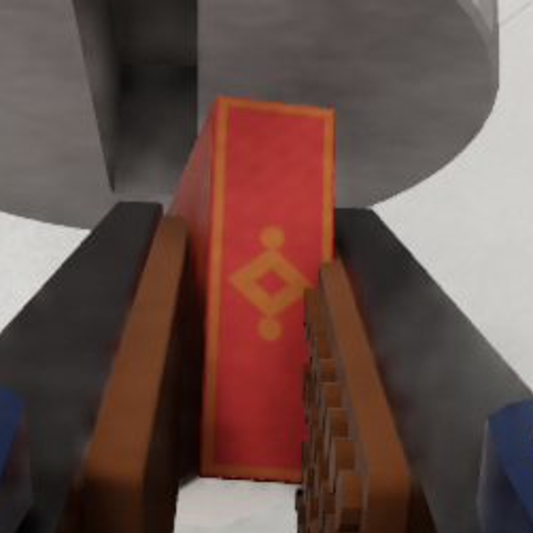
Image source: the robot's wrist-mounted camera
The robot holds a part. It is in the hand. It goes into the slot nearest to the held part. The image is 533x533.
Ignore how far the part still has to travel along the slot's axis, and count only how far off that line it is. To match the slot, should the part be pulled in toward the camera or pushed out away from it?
Pushed out
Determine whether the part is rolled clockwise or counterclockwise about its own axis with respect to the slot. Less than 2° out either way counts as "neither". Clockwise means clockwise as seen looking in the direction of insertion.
clockwise
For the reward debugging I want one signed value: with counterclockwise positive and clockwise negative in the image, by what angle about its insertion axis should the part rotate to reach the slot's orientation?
10.4°
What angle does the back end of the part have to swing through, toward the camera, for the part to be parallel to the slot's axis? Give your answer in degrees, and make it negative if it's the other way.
0.7
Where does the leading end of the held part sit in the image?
(223, 198)
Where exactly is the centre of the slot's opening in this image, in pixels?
(146, 114)
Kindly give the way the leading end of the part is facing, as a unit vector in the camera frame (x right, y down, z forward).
[0.05, -0.97, 0.22]
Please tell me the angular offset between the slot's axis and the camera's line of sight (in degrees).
62.4
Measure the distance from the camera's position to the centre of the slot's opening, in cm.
12.1 cm
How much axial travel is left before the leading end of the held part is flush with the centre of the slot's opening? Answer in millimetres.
12.5 mm
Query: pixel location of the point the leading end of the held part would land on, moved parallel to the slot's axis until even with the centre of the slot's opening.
(227, 87)
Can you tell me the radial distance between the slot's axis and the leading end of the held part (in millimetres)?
11.1
